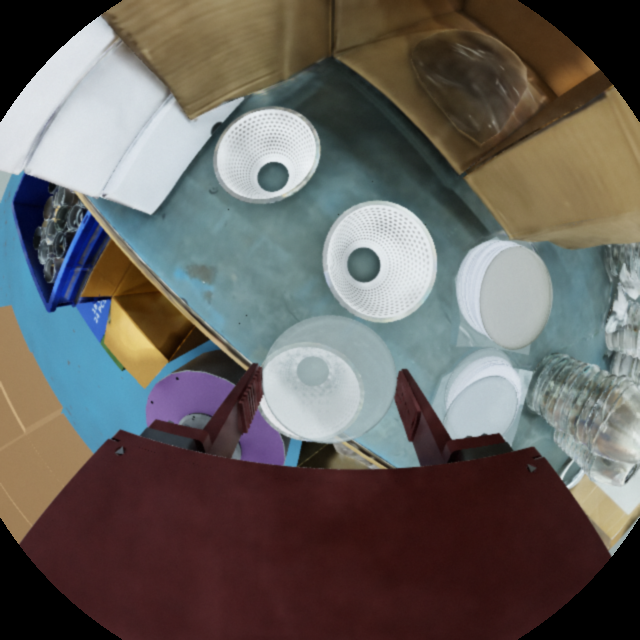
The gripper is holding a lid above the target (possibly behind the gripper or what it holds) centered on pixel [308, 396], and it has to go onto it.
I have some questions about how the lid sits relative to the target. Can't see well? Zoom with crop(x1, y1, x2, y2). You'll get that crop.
crop(230, 210, 470, 450)
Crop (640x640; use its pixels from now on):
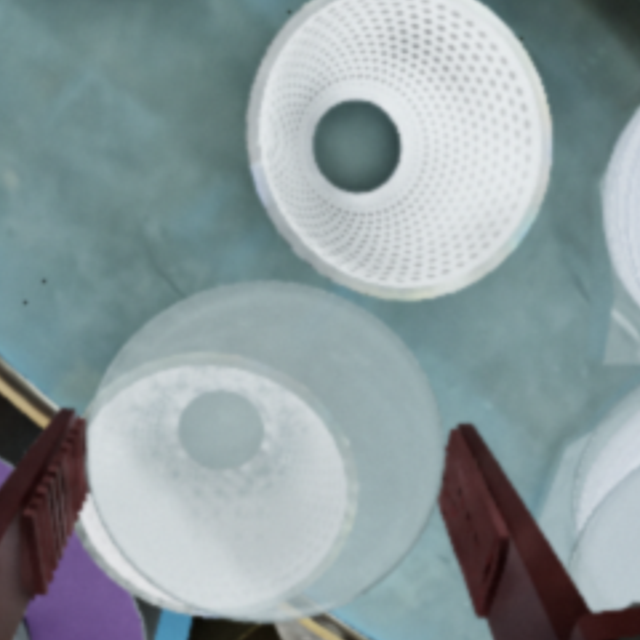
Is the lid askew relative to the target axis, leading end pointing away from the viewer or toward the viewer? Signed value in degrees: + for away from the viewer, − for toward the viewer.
6
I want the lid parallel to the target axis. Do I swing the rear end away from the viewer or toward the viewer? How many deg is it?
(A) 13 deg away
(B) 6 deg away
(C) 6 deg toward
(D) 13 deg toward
B
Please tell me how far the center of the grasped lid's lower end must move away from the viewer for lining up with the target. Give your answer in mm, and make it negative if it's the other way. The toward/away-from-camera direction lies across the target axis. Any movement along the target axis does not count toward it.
16
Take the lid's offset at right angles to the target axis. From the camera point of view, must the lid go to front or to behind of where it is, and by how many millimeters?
To behind, 16 mm
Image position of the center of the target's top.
[208, 497]
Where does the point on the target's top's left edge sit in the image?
[61, 477]
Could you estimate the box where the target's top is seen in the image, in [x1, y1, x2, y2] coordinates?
[63, 353, 358, 617]
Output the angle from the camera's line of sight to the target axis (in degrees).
27
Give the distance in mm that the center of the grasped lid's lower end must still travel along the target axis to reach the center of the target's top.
11 mm
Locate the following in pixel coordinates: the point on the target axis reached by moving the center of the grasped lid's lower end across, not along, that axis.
[204, 516]
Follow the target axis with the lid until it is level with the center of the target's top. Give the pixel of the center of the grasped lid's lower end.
[265, 445]
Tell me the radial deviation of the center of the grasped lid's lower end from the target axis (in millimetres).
21
